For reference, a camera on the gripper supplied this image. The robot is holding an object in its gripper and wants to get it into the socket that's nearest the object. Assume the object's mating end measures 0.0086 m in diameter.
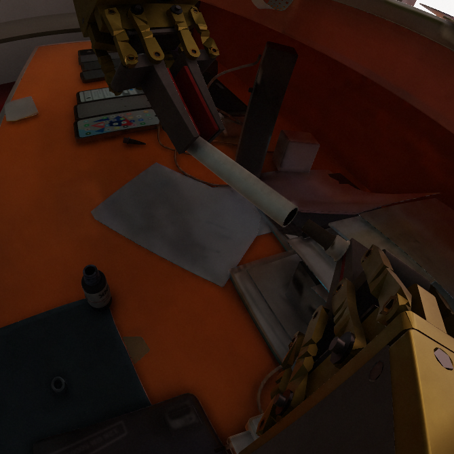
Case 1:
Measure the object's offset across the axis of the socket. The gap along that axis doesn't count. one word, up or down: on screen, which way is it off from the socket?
up
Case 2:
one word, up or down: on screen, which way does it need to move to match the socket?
down
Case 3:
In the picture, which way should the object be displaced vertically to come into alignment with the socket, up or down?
Down
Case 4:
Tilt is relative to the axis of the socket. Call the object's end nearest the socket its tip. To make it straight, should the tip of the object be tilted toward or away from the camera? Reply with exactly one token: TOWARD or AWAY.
AWAY
